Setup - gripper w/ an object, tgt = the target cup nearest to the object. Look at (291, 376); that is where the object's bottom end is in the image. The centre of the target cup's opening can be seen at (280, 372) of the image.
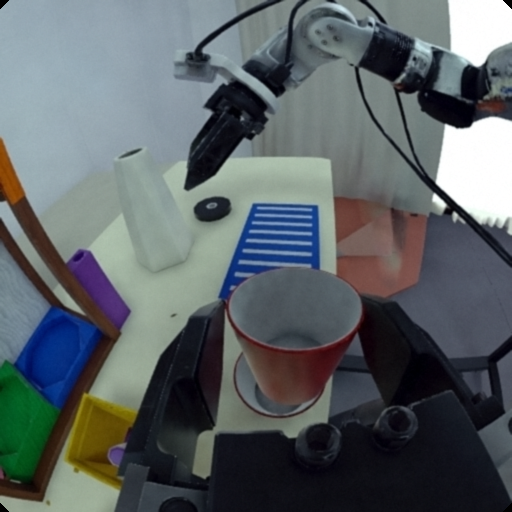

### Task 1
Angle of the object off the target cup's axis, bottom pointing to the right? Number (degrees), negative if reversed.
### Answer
-0.3
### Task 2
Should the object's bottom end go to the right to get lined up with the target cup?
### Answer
no
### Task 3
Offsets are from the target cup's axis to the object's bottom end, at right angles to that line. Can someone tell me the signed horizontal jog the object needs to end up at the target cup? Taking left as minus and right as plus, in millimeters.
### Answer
-6 mm
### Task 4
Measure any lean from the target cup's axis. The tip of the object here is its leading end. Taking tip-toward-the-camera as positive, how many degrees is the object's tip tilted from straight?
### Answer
16.3 degrees
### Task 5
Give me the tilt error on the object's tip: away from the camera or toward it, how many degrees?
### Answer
Toward the camera, 16.3°
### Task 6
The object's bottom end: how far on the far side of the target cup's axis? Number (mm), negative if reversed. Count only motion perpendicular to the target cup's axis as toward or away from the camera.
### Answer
-6
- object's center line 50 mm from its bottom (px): (295, 300)
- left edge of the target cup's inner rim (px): (236, 370)
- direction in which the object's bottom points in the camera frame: [0.06, 0.90, 0.44]
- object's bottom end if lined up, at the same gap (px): (280, 365)
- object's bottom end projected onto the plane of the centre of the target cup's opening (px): (290, 383)
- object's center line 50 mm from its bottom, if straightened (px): (295, 329)
